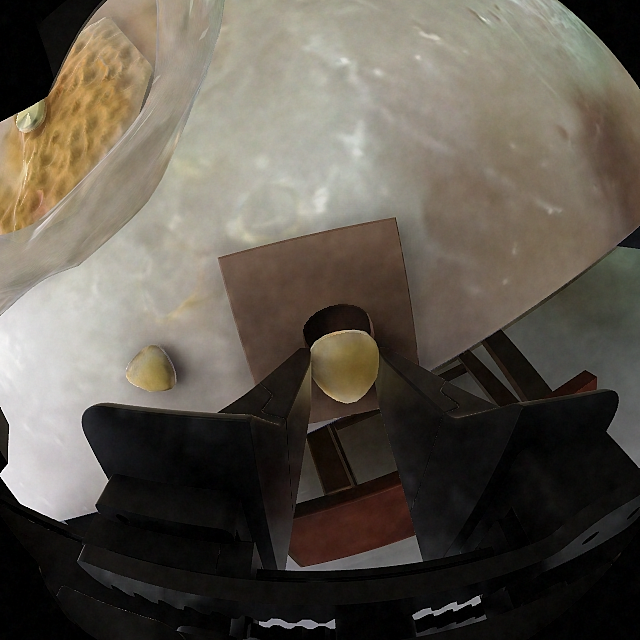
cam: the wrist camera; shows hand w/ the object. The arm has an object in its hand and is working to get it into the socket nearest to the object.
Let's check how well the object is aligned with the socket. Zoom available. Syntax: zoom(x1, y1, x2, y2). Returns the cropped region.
zoom(260, 230, 450, 420)
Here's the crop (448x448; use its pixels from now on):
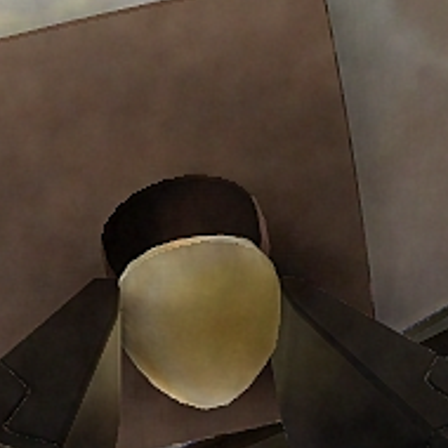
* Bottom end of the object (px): (201, 304)
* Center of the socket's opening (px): (190, 267)
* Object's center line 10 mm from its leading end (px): (208, 342)
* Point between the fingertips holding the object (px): (183, 310)
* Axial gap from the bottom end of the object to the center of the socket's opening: 5 mm
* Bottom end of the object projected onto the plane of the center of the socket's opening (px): (197, 292)

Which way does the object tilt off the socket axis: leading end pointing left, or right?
Right

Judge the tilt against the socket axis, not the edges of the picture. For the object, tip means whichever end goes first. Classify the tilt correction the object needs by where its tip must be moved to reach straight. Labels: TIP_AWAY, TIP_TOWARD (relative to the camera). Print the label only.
TIP_AWAY

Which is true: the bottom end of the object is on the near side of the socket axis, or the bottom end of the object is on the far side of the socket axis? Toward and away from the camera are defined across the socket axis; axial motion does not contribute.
Far side

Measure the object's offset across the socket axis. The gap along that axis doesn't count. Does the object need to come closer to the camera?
Yes.
